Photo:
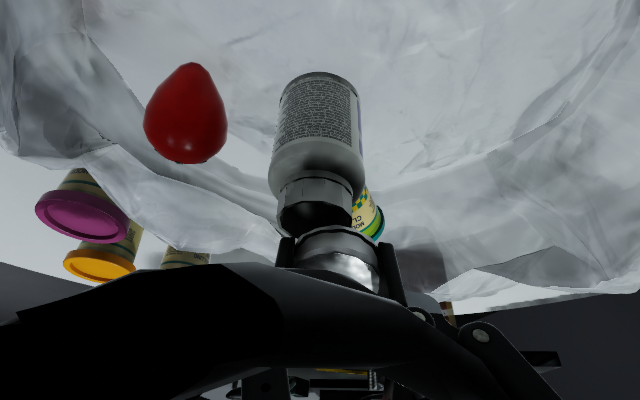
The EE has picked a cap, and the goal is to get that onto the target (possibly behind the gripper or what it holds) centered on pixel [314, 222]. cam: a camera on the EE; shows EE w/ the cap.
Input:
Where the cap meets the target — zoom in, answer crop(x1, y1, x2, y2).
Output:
crop(240, 160, 410, 330)
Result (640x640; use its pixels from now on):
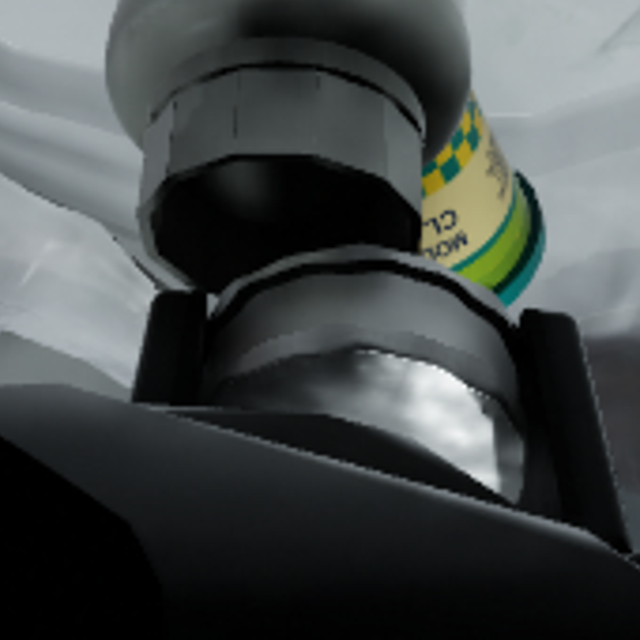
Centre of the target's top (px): (280, 236)
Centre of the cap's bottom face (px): (359, 370)
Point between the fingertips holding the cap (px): (357, 357)
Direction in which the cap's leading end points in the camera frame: [0.06, -0.60, 0.80]
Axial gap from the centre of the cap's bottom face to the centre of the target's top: 10.9 mm
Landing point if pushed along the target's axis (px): (359, 291)
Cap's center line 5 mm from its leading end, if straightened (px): (358, 409)
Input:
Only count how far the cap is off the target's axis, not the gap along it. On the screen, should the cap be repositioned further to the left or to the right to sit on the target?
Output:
It should be repositioned further to the left.
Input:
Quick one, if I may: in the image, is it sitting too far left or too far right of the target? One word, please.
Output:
right
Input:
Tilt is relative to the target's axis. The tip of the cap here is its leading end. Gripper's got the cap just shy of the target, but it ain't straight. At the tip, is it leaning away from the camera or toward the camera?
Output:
Away
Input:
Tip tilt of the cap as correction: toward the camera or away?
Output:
As correction, the tip should be tilted 17° toward the camera.
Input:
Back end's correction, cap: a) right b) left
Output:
a
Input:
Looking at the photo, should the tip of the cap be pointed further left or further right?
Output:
It should be pointed further left.
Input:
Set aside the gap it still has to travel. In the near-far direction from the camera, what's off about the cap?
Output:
It's too far from the camera.
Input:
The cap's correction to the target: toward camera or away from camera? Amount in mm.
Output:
Toward camera, 12.3 mm.
